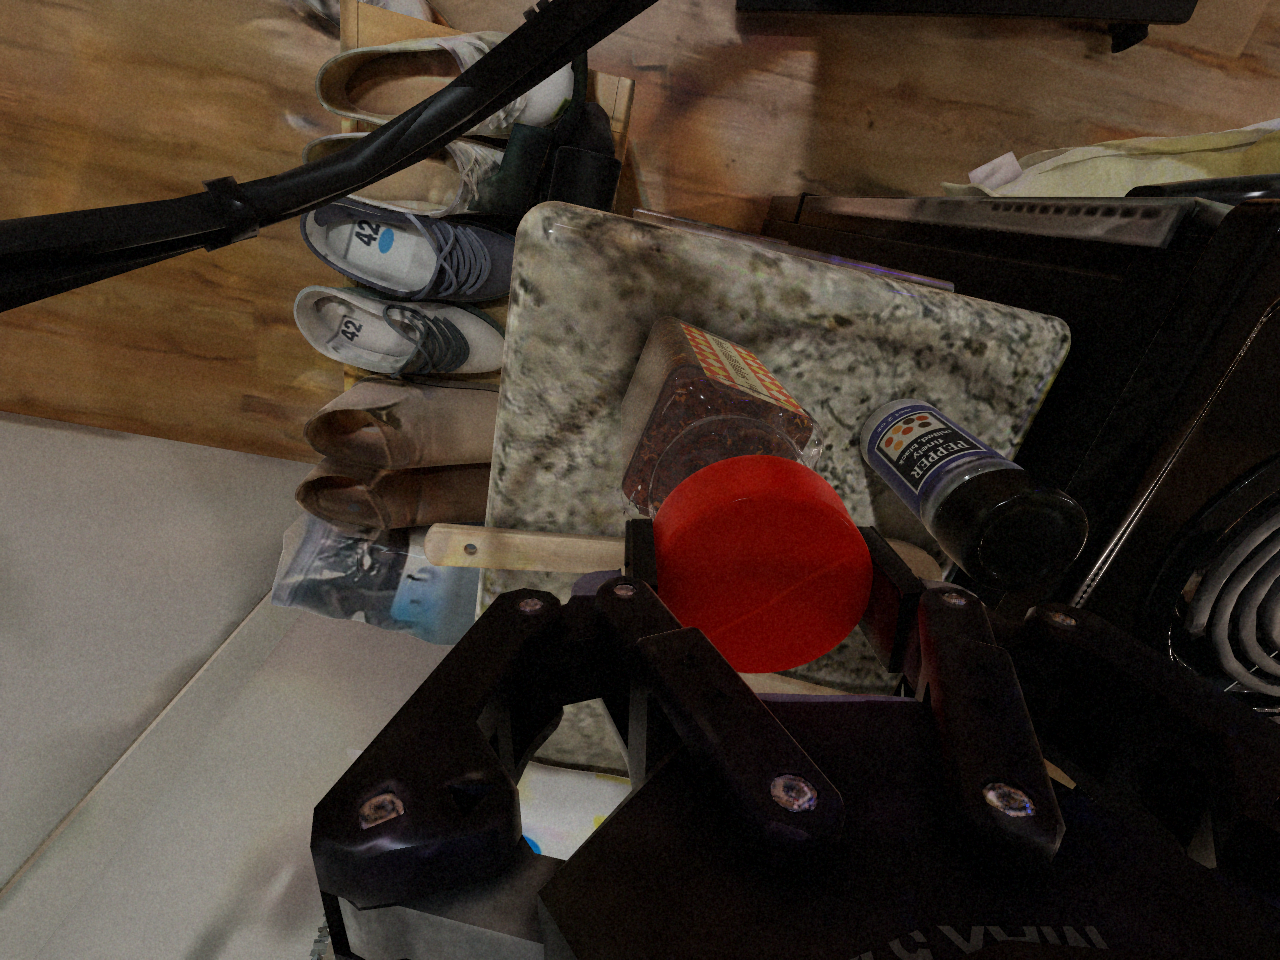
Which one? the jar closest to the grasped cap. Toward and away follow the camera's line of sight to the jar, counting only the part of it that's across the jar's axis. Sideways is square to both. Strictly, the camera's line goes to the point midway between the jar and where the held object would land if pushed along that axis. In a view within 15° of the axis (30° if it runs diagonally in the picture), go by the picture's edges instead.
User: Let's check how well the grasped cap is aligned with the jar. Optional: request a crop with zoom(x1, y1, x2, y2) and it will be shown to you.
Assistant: zoom(570, 390, 850, 670)
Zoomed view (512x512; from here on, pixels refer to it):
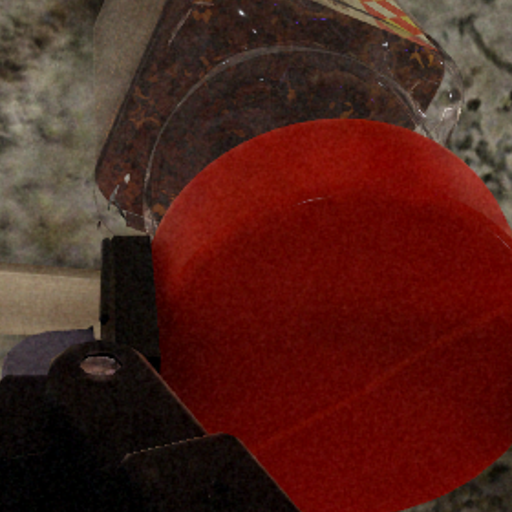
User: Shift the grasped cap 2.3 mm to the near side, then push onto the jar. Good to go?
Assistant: Yes. It's already straight, so go ahead.
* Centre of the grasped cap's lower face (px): (325, 284)
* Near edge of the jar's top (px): (263, 108)
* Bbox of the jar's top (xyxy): [155, 99, 470, 374]
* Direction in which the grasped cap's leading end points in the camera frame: [0.01, -0.43, 0.90]
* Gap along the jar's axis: 8.4 mm
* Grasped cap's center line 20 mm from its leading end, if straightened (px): (352, 362)
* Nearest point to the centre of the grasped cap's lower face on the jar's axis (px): (320, 272)
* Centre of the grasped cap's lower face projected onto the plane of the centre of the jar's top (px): (315, 256)
